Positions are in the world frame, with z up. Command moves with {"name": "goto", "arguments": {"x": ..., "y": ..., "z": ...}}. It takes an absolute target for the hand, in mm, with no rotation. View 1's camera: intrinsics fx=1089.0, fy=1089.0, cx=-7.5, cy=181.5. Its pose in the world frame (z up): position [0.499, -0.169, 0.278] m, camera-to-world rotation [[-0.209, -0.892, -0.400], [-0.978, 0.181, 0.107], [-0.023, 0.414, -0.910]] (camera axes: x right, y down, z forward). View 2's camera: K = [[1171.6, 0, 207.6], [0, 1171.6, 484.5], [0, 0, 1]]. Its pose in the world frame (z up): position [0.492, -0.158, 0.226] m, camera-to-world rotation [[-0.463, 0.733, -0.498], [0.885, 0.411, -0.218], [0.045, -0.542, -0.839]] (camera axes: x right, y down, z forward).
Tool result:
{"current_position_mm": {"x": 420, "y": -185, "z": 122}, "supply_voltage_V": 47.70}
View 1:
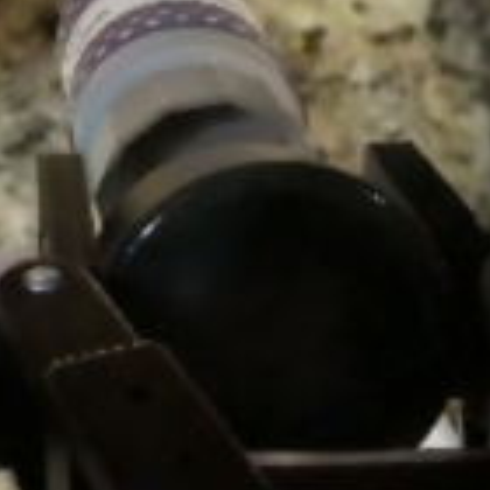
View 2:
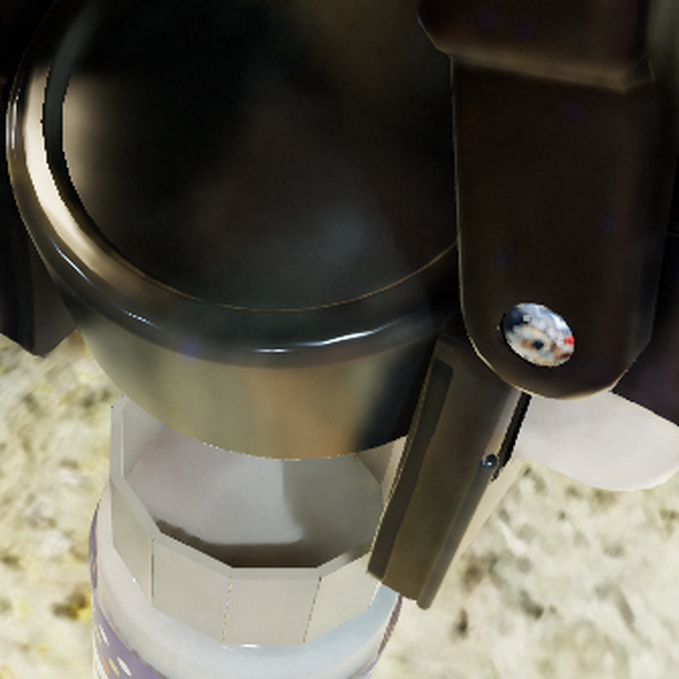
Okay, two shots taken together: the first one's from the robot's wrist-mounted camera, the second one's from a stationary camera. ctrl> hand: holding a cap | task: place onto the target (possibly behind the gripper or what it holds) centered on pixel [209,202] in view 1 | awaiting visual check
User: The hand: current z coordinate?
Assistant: 122
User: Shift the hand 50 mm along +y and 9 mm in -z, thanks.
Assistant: {"name": "goto", "arguments": {"x": 420, "y": -135, "z": 113}}
